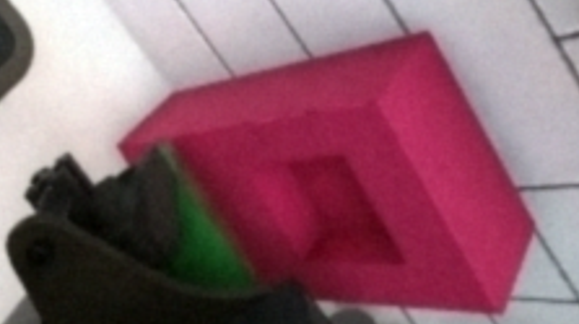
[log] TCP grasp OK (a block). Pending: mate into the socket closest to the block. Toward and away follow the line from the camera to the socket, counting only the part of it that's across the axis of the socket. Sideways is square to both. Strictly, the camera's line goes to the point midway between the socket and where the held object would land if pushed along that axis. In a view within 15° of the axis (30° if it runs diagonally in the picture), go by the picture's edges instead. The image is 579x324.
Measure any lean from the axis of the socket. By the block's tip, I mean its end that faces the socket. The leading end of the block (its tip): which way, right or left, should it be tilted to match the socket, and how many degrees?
Left, 14°

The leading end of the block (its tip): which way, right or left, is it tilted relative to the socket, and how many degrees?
Right, 14°

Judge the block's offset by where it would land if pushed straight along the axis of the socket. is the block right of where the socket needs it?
no

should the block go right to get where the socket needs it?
yes

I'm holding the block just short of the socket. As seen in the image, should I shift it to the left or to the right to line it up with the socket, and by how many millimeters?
To the right, 24.5 mm

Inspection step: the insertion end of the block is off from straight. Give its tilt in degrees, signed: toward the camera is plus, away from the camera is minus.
35°

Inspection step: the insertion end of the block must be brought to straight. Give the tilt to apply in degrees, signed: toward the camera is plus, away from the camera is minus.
-35°
